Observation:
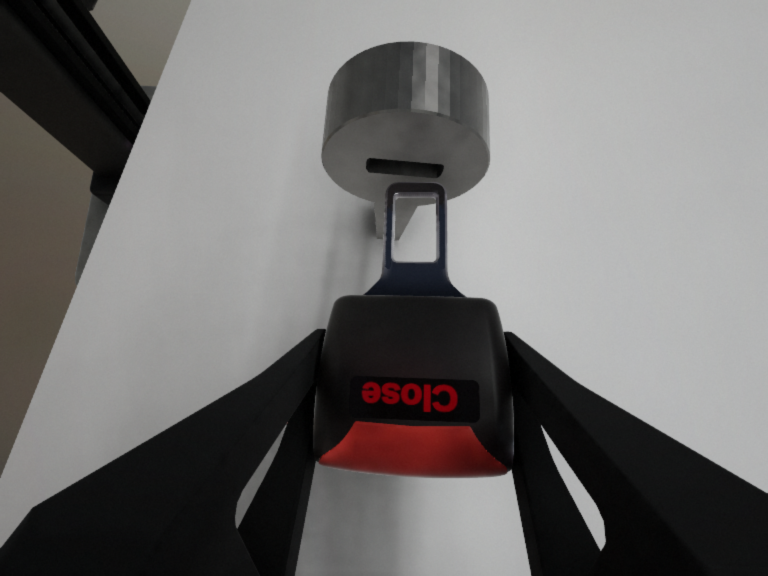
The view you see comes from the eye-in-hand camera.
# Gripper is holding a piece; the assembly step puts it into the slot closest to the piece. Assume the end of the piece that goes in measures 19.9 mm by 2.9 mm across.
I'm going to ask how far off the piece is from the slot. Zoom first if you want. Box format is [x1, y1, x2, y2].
[300, 110, 630, 440]
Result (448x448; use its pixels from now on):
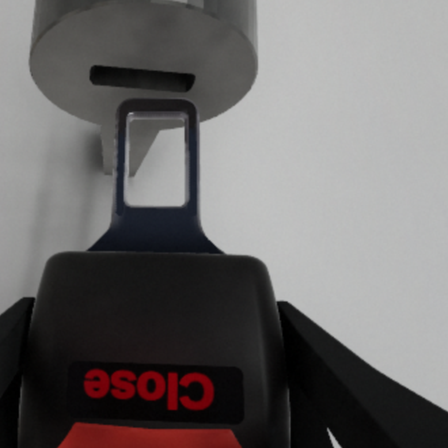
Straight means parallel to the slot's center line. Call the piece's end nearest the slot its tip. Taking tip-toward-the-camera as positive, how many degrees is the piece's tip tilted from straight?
-3 degrees
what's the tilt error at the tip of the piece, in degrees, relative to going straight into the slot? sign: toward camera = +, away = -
-3°
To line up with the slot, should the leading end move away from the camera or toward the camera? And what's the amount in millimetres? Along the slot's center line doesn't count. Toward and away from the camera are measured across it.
0.5 mm toward
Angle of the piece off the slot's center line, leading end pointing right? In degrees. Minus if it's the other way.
-1
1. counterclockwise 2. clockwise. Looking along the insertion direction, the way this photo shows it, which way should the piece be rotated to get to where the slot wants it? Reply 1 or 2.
2
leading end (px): (157, 99)
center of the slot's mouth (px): (141, 79)
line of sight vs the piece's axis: 57°
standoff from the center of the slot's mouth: 5.1 mm
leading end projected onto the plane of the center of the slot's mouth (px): (158, 81)
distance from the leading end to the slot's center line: 4.1 mm
